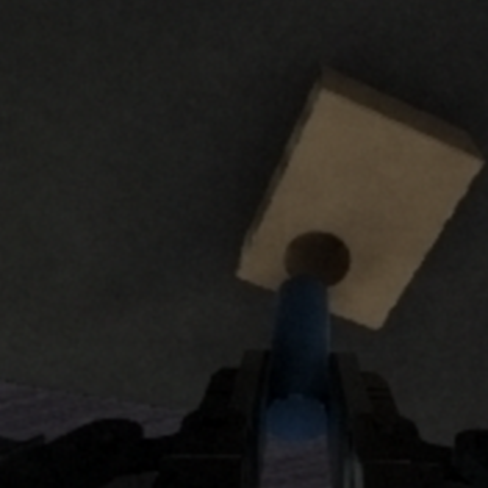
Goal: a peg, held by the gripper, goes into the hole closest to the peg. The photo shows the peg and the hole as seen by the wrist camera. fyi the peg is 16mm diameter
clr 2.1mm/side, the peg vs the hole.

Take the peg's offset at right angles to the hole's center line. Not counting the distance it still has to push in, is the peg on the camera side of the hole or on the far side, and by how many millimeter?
On the far side, 12.3 mm.
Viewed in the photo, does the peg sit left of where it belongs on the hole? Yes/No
Yes
